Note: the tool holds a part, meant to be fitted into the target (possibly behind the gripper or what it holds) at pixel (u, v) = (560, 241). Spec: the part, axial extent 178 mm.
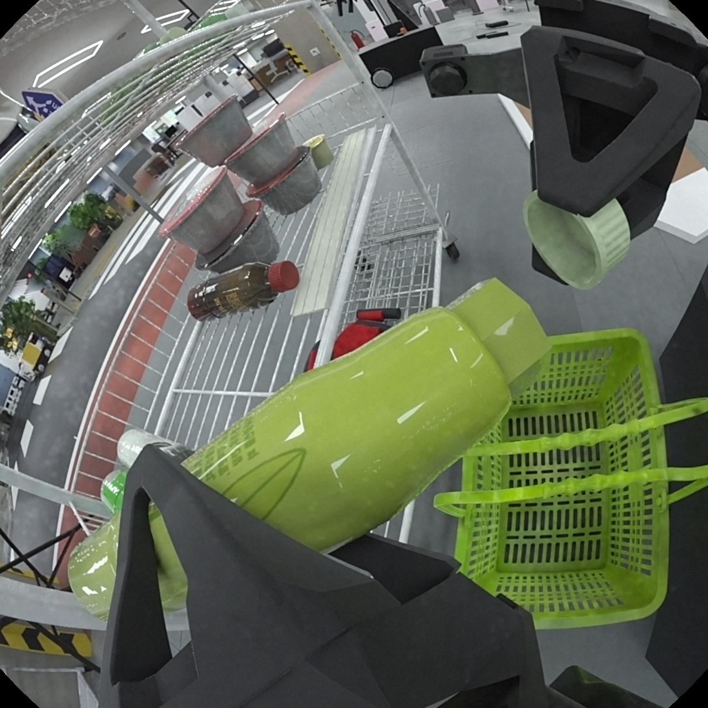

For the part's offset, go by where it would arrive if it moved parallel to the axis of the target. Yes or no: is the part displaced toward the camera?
Yes

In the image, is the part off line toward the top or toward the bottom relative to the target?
Toward the bottom

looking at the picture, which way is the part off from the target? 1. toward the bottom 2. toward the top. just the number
1

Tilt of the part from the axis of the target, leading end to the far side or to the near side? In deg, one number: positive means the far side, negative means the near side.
+5

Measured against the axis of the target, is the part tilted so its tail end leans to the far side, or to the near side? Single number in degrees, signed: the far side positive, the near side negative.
-5
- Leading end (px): (514,324)
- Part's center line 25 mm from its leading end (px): (431,388)
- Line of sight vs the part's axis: 69°
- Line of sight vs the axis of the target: 59°
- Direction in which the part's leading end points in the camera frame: [0.81, -0.59, -0.09]
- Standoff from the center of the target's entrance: 30.3 mm
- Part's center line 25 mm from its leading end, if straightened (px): (429,385)
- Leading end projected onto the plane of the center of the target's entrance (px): (597,259)
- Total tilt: 5°
